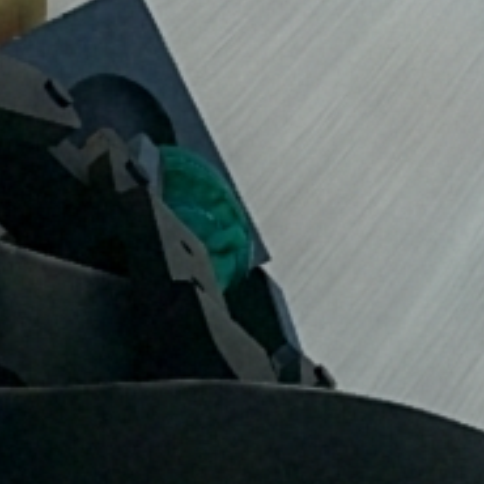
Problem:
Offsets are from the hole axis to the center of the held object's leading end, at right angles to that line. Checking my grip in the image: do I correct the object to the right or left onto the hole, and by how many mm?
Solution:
Left, 11 mm
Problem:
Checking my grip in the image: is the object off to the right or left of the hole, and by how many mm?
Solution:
Right, 11 mm
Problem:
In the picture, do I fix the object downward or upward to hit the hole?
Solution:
Fix it upward in the picture.
